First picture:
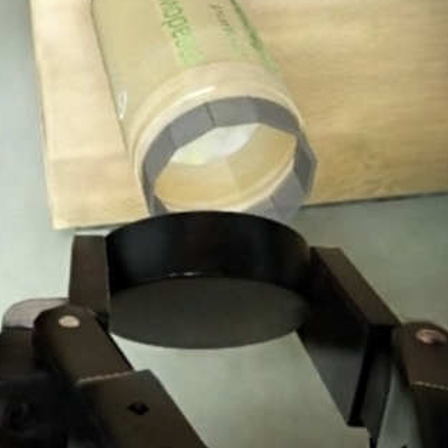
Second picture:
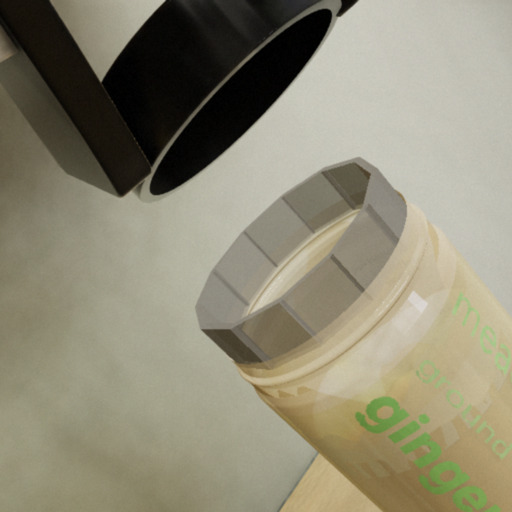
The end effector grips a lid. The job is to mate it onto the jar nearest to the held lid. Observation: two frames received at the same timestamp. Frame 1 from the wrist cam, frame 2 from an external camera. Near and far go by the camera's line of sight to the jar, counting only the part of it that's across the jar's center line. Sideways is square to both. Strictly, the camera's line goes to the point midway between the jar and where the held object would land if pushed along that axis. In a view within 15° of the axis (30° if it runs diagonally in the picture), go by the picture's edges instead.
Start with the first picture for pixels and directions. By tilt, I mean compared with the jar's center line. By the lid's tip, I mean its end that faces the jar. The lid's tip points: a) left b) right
b
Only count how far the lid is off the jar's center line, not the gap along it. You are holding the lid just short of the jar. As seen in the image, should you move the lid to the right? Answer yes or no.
Yes
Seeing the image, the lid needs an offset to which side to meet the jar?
The right
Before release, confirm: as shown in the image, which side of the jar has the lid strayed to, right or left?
Left
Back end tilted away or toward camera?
away
